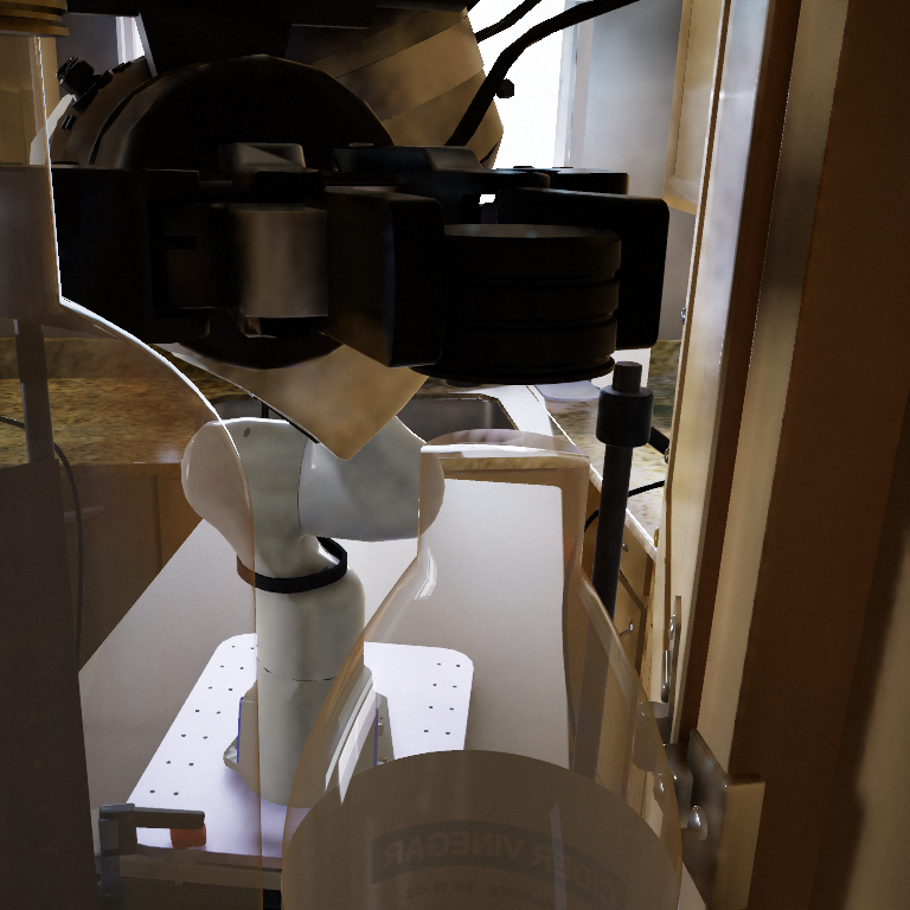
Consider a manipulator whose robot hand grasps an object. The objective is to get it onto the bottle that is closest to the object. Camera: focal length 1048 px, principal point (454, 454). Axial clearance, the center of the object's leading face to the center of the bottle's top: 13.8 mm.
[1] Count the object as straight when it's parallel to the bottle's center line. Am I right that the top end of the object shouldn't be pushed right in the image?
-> No
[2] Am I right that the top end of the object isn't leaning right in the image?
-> Yes
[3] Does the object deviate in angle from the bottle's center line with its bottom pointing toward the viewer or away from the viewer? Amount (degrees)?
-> 4° toward
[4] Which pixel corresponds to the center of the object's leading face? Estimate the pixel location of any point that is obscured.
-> (509, 364)
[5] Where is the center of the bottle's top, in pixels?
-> (505, 455)
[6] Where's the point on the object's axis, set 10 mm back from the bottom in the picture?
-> (511, 294)
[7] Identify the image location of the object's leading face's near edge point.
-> (508, 386)
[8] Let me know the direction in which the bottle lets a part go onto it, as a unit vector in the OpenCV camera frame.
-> [-0.04, 0.94, 0.33]
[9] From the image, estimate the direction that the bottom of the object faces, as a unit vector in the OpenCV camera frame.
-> [-0.01, 0.96, 0.27]
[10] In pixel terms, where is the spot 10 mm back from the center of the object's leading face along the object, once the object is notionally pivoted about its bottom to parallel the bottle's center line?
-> (513, 295)
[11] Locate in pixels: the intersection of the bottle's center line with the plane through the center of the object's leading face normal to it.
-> (510, 364)
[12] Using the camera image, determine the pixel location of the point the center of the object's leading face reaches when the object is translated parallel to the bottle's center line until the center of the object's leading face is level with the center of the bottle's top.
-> (504, 455)
